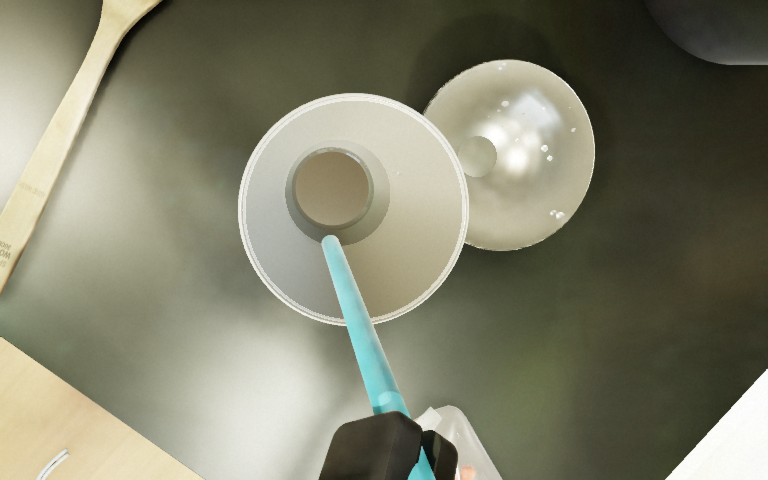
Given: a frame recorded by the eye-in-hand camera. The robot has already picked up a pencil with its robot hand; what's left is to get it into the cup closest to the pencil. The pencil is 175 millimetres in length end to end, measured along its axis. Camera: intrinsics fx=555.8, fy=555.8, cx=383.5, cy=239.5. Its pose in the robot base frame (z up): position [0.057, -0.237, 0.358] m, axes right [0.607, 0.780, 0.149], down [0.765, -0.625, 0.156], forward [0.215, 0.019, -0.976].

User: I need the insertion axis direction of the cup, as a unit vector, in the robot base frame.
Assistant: [0.00, 0.00, -1.00]
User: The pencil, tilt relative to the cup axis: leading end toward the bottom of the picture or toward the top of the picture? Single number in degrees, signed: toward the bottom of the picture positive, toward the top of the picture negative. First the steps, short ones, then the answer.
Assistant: Leading end at (330, 242)
50 mm back along its center line: (347, 291)
If it were straight, that would be at (338, 266)
The difference has a component of 25.5 px toward the bottom of the picture
At about 2.96 px/mm, that's 25.5 / 2.96 = 8.6 mm
Its rear end leans asin(8.6 / 50) = 10° that way, so its leading end points toward the top of the picture
Answer: -10
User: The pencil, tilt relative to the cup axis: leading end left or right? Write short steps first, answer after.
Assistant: Leading end at (330, 242)
50 mm back along its center line: (347, 291)
If it were straight, that would be at (338, 266)
The difference has a component of 9.1 px right
At about 3.03 px/mm, that's 9.1 / 3.03 = 3.0 mm
Its rear end leans asin(3.0 / 50) = 3° that way, so its leading end points left
Answer: left
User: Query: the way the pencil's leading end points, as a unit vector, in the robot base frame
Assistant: [-0.17, 0.06, -0.98]
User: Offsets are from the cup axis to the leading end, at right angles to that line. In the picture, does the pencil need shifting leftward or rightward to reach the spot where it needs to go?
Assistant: It needs shifting rightward.
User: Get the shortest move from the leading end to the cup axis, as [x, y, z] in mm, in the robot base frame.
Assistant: [-1.9, 16.3, 0.0]
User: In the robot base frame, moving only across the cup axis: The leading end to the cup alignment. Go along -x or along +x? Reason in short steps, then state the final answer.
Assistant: Move right ≈ 11.7 mm, along [0.61, 0.79, 0.00]
Move toward the bottom of the picture ≈ -11.5 mm, along [0.79, -0.61, 0.00]
x: 11.7 × 0.61 + -11.5 × 0.79 = -1.9 mm
Answer: -x
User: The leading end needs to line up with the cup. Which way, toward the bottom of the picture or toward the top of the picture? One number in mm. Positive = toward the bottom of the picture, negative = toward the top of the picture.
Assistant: -11.5
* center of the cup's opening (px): (357, 213)
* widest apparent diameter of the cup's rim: 223 px
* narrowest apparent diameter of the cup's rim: 218 px
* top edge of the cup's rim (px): (356, 98)
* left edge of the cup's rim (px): (242, 215)
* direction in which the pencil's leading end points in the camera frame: [-0.21, -0.32, 0.92]
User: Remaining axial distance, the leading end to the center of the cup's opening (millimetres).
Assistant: Can't tell exactly when looking along the axis: about 0 to 22 mm. A side view would help.
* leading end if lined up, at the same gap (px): (357, 214)
